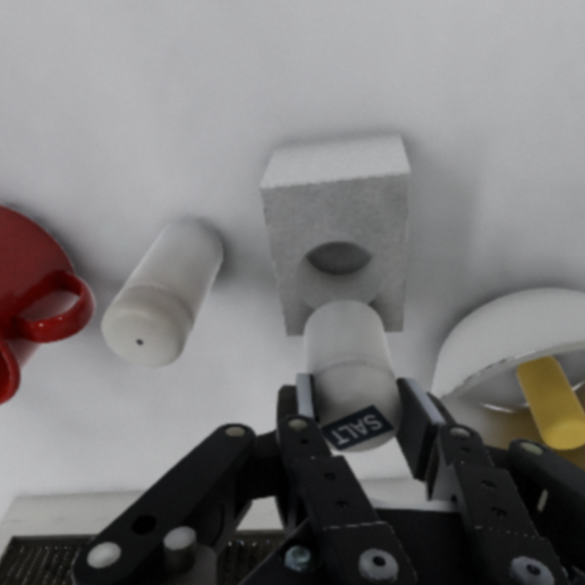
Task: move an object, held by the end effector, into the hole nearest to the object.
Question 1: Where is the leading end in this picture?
[342, 329]

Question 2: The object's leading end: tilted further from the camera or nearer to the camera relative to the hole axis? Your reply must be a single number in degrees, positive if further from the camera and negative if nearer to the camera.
0

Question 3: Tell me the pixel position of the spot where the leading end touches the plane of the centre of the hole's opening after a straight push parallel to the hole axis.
[343, 321]

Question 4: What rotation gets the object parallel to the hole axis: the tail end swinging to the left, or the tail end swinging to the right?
left

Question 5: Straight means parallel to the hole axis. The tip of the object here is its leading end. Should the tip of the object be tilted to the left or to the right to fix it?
The tip should be tilted to the right.

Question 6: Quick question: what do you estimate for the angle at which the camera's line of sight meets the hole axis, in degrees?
32°

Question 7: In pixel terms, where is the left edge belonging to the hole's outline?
[295, 280]

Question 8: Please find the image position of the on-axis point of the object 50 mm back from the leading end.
[352, 408]

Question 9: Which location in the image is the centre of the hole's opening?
[337, 280]

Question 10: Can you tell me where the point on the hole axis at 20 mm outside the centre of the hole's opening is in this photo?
[336, 306]

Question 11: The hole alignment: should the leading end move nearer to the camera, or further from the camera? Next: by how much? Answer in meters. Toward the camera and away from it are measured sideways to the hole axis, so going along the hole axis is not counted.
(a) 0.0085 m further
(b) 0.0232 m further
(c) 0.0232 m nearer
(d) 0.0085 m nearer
c

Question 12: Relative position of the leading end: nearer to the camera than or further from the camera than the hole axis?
further

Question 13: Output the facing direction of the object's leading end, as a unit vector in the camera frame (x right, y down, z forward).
[0.02, -0.67, 0.74]
